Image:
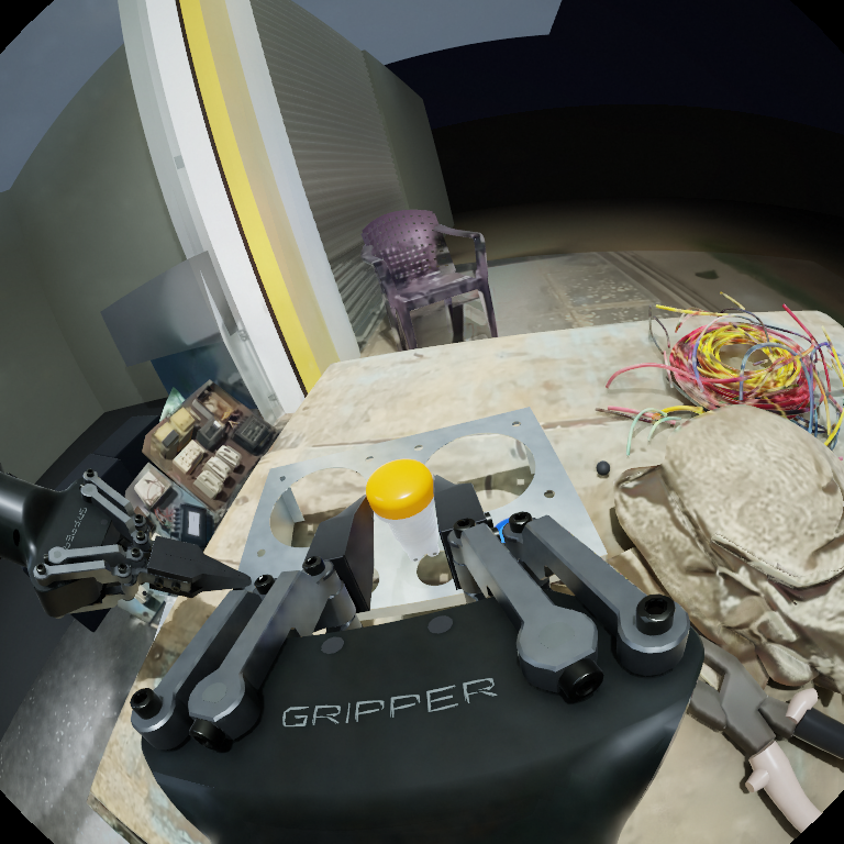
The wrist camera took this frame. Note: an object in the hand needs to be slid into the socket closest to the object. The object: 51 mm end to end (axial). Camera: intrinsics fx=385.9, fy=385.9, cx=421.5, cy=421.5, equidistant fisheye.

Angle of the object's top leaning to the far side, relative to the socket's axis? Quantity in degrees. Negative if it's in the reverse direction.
-1.1
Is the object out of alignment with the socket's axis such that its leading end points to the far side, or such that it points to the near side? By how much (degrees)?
1.1° to the far side
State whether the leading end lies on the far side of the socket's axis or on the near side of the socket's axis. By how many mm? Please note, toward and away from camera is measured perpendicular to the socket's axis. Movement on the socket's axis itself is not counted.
2.4 mm to the far side
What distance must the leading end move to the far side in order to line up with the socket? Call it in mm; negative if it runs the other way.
-2.4
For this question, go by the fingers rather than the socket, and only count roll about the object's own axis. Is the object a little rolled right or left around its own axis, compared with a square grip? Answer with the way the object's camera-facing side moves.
right
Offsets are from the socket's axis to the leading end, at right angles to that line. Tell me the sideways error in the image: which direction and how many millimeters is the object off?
Left, 3.0 mm
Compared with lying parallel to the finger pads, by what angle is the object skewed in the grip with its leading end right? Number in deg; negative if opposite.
-0.5
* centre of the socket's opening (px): [437, 567]
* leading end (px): [423, 550]
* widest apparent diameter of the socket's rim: 43 px
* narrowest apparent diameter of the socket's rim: 35 px
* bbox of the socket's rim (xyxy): [416, 550, 458, 585]
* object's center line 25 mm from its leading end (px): [411, 518]
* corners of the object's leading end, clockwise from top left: [407, 546], [434, 537], [440, 555], [412, 564]
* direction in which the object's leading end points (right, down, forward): [0.22, 0.79, 0.57]
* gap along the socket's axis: 13.6 mm
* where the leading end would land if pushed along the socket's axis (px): [430, 566]
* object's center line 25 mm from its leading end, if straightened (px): [410, 517]
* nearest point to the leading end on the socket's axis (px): [431, 552]
